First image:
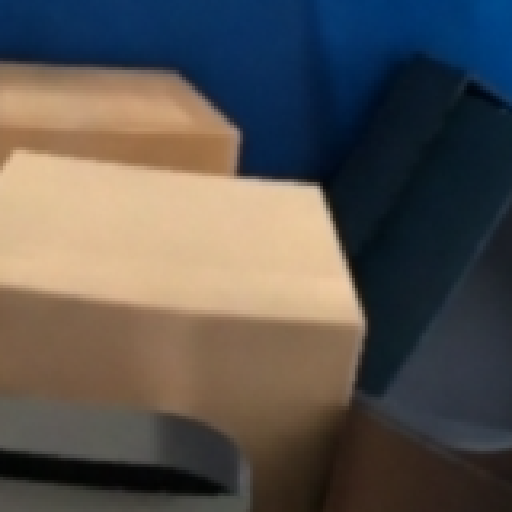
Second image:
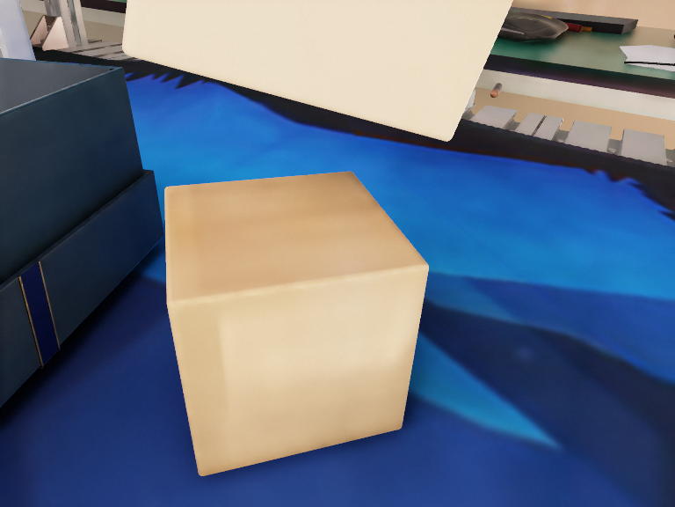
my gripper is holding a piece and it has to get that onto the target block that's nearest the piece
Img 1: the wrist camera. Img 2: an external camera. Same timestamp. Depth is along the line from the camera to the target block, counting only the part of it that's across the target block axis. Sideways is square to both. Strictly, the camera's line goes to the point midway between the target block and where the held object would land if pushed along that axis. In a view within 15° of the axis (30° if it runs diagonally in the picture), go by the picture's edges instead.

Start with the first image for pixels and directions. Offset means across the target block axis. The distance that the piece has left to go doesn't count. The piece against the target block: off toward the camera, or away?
toward the camera
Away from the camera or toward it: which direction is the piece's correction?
Away from the camera.
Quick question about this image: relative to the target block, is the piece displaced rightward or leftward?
It's displaced rightward.
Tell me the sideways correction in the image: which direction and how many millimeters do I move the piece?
Left, 2.4 mm
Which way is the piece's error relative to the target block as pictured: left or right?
Right
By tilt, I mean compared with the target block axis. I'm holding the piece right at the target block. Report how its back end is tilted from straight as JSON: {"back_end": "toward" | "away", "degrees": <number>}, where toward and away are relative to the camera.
{"back_end": "toward", "degrees": 9}
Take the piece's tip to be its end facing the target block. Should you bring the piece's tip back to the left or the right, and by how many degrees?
The left, 14°
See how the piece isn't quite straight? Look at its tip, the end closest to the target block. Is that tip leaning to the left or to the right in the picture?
Right
